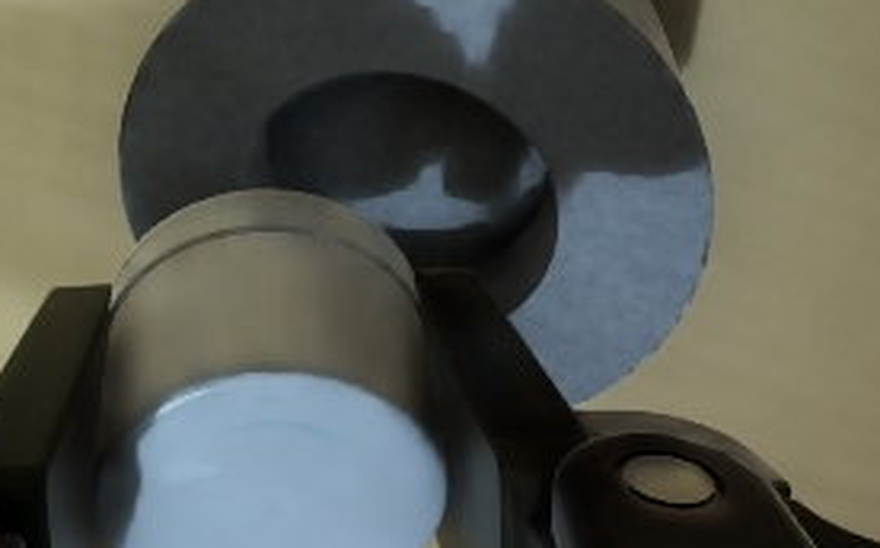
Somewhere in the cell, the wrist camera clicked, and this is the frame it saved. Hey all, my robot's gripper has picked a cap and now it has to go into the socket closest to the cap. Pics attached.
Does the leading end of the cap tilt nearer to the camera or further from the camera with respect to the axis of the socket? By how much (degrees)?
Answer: Further, 4°

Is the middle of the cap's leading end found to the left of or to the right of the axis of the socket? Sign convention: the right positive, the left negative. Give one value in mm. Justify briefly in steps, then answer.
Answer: Leading end at [264, 320], socket at [390, 217]
Gap along the axis ≈ 13.2 mm
Pushed straight in, it lands at [292, 247]
Its miss has a component of 84.3 px to the left
Scale that way ≈ 8.73 px/mm
Offset = 84.3 / 8.73 = 9.7 mm
Final answer: -9.7

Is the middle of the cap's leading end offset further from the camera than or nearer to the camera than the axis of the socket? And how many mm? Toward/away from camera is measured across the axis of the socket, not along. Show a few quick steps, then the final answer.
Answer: Leading end at [264, 320], socket at [390, 217]
Gap along the axis ≈ 13.2 mm
Pushed straight in, it lands at [292, 247]
Its miss has a component of 58.8 px further from the camera
Scale that way ≈ 7.06 px/mm
Offset = 58.8 / 7.06 = 8.3 mm
Final answer: Further, 8.3 mm

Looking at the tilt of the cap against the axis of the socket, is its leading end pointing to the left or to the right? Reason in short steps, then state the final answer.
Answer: Leading end at [264, 320]
20 mm back along its center line: [269, 475]
If it were straight, that would be at [206, 471]
The difference has a component of 62.0 px to the right
At about 11.78 px/mm, that's 62.0 / 11.78 = 5.3 mm
Its rear end leans asin(5.3 / 20) = 15° that way, so its leading end points to the left
Final answer: Left
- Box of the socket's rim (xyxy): [236, 72, 557, 343]
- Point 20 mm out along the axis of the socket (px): [362, 335]
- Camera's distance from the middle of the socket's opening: 10.1 cm
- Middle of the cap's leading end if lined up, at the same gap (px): [373, 290]
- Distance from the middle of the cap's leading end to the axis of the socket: 12.7 mm
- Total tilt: 16°
